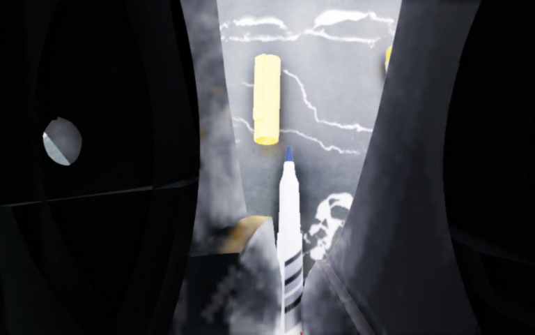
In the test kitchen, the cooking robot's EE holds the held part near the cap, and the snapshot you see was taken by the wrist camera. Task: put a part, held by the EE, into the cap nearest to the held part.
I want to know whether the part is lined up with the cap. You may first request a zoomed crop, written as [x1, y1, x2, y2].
[250, 110, 370, 230]
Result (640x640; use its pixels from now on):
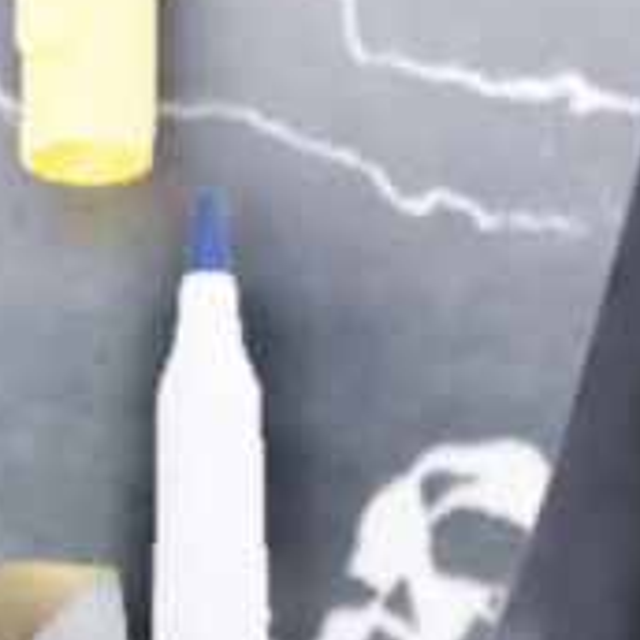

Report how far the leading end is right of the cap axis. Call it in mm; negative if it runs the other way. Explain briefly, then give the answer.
Leading end at (207, 191), cap at (86, 163)
Gap along the axis ≈ 1.9 mm
Pushed straight in, it lands at (207, 169)
Its miss has a component of 121.0 px right
Scale that way ≈ 12.09 px/mm
Offset = 121.0 / 12.09 = 10.0 mm
Answer: 10.0

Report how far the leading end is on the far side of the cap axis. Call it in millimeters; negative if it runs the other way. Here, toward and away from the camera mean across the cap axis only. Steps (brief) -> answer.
Leading end at (207, 191), cap at (86, 163)
Gap along the axis ≈ 1.9 mm
Pushed straight in, it lands at (207, 169)
Its miss has a component of 5.0 px away from the camera
Scale that way ≈ 4.06 px/mm
Offset = 5.0 / 4.06 = 1.2 mm
Answer: 1.2
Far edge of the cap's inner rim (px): (89, 182)
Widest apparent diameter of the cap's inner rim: 113 px
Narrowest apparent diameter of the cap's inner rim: 38 px
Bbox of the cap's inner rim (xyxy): [30, 143, 143, 182]
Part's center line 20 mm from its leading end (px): (209, 431)
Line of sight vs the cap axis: 70 deg
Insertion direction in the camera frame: [0.02, -0.97, 0.22]
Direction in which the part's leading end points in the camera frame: [0.02, -0.97, 0.24]
